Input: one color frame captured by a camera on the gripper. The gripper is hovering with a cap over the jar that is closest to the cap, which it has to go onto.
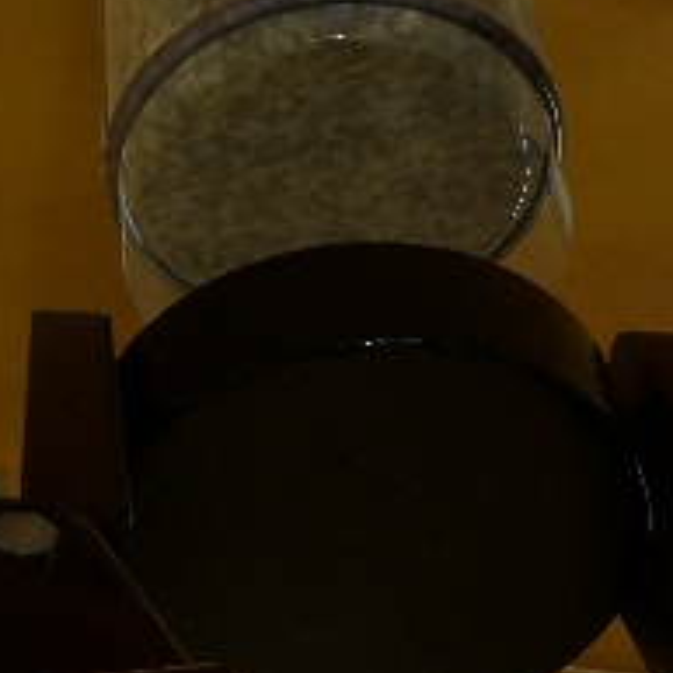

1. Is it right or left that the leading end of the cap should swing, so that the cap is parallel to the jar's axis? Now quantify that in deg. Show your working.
Leading end at (347, 450)
10 mm back along its center line: (364, 535)
If it were straight, that would be at (361, 546)
The difference has a component of 4.9 px right
At about 12.6 px/mm, that's 4.9 / 12.6 = 0.4 mm
Its rear end leans asin(0.4 / 10) = 2° that way, so its leading end points left
Answer: right, 2°
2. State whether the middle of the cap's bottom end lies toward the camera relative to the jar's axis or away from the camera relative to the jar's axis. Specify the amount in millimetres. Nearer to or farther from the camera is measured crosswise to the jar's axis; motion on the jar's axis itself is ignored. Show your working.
Leading end at (347, 450), jar at (345, 252)
Gap along the axis ≈ 19.6 mm
Pushed straight on, it lands at (324, 283)
Its miss has a component of 27.4 px away from the camera
Scale that way ≈ 7.67 px/mm
Offset = 27.4 / 7.67 = 3.6 mm
Answer: away, 3.6 mm
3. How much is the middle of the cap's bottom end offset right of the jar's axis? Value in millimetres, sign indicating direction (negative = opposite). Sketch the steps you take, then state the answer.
Leading end at (347, 450), jar at (345, 252)
Gap along the axis ≈ 19.6 mm
Pushed straight on, it lands at (324, 283)
Its miss has a component of 25.1 px left
Scale that way ≈ 11.15 px/mm
Offset = 25.1 / 11.15 = 2.3 mm
Answer: -2.3
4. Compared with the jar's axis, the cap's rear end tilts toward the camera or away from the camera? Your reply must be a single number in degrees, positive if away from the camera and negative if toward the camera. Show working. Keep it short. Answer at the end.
Leading end at (347, 450)
10 mm back along its center line: (364, 535)
If it were straight, that would be at (361, 546)
The difference has a component of 9.7 px toward the camera
At about 7.54 px/mm, that's 9.7 / 7.54 = 1.3 mm
Its rear end leans asin(1.3 / 10) = 7° that way, so its leading end points away from the camera
Answer: -7
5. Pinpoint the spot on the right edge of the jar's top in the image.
(574, 221)
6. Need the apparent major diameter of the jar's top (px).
451 px
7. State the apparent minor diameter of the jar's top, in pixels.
310 px
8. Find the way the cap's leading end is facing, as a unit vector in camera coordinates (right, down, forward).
[0.02, -0.58, 0.82]
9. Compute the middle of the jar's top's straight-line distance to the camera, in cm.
18.2 cm
